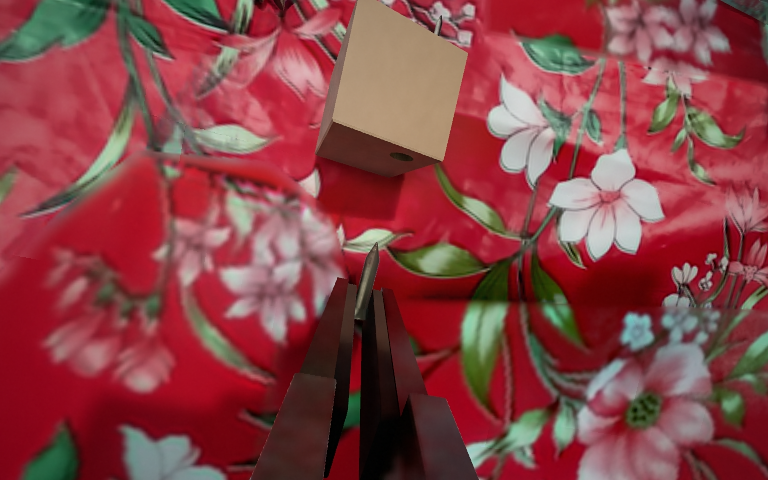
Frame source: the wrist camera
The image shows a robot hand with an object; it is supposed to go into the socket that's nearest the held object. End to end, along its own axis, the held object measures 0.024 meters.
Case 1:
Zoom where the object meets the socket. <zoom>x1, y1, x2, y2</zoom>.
<zoom>220, 40, 510, 330</zoom>
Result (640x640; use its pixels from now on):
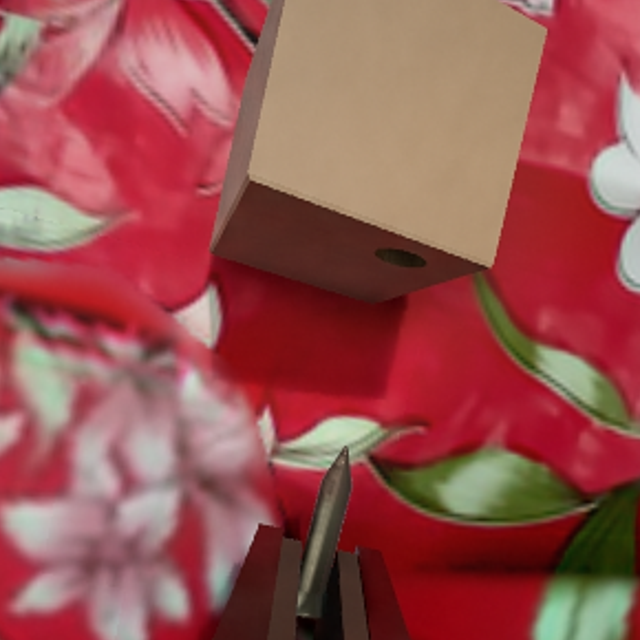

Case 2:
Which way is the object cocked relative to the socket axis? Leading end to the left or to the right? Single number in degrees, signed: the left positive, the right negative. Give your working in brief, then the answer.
Leading end at (346, 446)
20 mm back along its center line: (312, 579)
If it were straight, that would be at (316, 581)
The difference has a component of 4.0 px to the left
At about 6.9 px/mm, that's 4.0 / 6.9 = 0.6 mm
Its rear end leans asin(0.6 / 20) = 2° that way, so its leading end points to the right
=> -2
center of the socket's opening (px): (400, 258)
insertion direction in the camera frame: [0.22, -0.98, -0.03]
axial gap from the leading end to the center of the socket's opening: 27.6 mm
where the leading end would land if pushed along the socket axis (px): (388, 256)
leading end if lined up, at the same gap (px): (357, 448)
